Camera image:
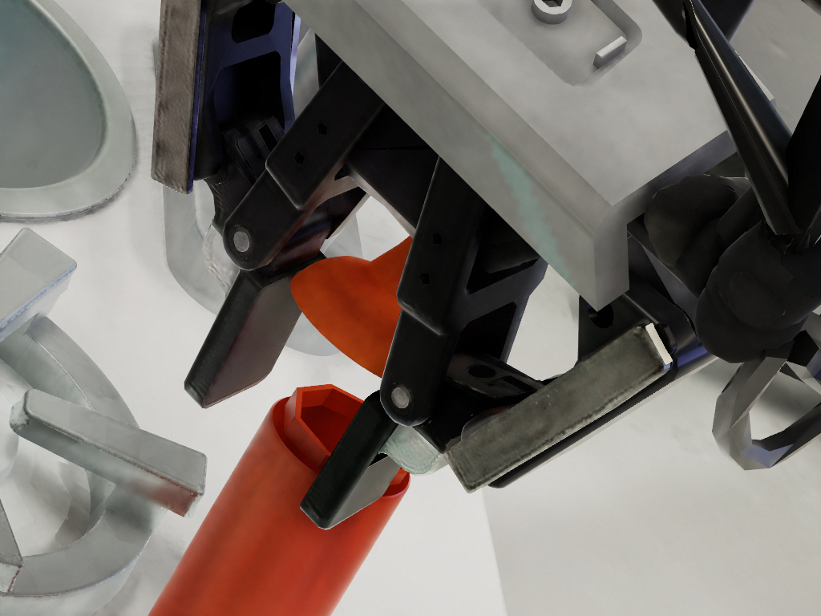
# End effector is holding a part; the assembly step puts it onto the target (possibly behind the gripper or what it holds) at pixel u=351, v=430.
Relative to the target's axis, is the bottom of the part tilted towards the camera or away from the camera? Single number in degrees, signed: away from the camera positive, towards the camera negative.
-9

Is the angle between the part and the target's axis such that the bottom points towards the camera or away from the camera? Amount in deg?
Towards, 9°

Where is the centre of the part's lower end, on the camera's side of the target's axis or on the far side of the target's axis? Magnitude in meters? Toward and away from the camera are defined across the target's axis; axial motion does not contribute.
Camera's side, 0.0136 m

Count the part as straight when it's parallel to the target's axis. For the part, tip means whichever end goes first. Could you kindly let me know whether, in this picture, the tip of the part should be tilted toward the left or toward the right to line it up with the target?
The tip should be tilted toward the right.

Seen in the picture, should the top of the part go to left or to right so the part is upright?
left

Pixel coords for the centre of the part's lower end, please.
(358, 333)

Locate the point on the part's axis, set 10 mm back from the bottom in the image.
(388, 297)

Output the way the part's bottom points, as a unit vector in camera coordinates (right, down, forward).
[-0.61, 0.73, 0.30]

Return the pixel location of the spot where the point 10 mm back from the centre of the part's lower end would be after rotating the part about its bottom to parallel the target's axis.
(383, 297)

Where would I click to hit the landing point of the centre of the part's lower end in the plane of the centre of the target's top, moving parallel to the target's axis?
(293, 427)

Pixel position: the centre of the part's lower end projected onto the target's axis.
(416, 338)
